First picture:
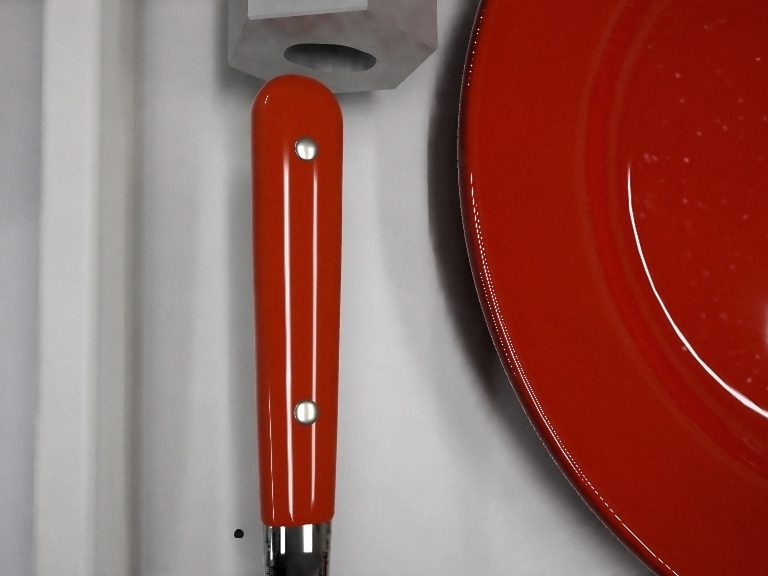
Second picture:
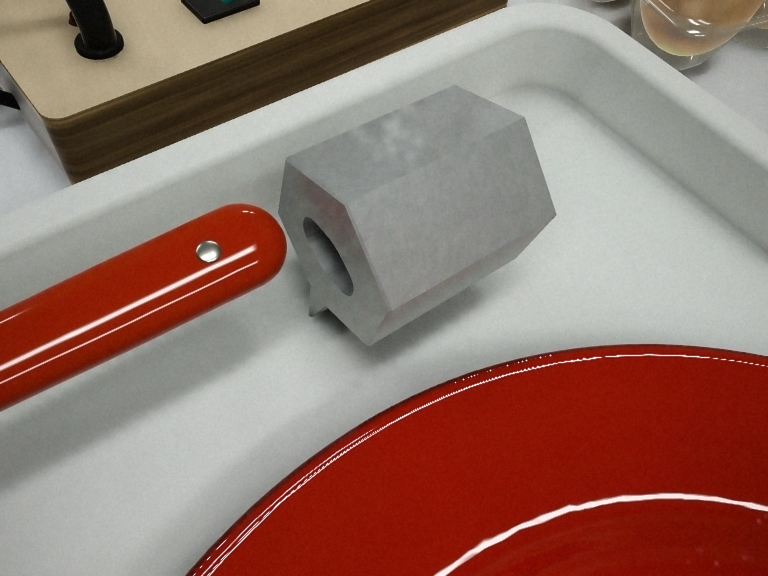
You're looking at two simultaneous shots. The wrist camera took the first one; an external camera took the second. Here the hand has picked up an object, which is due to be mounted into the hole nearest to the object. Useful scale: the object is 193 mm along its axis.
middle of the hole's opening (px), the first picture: (330, 58)
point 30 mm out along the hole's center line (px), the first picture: (331, 195)
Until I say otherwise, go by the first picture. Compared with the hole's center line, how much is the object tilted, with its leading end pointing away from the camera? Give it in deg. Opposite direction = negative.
1
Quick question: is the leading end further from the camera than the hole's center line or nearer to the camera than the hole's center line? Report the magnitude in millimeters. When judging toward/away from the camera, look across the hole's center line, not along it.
8 mm nearer
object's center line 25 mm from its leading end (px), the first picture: (297, 196)
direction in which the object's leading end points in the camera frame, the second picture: [0.80, -0.44, 0.40]
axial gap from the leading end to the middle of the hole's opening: 7 mm
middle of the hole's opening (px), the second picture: (327, 256)
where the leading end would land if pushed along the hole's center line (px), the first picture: (297, 41)
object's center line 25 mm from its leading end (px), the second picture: (170, 279)
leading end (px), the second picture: (280, 228)
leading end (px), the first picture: (297, 76)
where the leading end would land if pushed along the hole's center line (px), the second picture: (309, 214)
